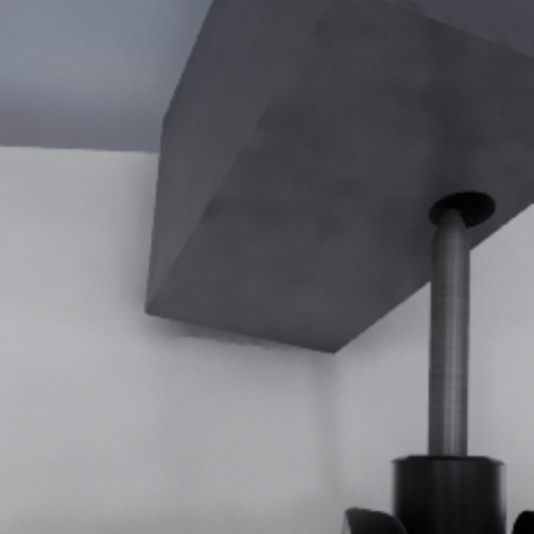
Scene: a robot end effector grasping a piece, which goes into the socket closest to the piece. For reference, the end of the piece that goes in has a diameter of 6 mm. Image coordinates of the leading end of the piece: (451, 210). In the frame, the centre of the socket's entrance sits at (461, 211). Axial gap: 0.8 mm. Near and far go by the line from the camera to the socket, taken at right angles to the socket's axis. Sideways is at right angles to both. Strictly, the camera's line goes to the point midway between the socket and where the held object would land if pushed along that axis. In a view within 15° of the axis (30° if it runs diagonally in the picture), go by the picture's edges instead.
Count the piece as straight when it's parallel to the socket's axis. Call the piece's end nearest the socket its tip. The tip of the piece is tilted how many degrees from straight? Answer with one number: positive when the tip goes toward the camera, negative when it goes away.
+13°
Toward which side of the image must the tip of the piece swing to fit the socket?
Left
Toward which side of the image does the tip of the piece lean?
Right
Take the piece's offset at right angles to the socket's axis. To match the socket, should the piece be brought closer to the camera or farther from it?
Farther
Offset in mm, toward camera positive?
1.9 mm
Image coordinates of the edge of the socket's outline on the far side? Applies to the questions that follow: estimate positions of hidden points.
(462, 229)
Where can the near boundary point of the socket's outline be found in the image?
(460, 191)
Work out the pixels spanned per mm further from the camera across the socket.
3.6
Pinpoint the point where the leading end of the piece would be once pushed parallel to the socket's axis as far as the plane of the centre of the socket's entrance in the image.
(451, 206)
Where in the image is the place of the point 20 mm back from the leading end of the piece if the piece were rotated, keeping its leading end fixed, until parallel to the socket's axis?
(456, 322)
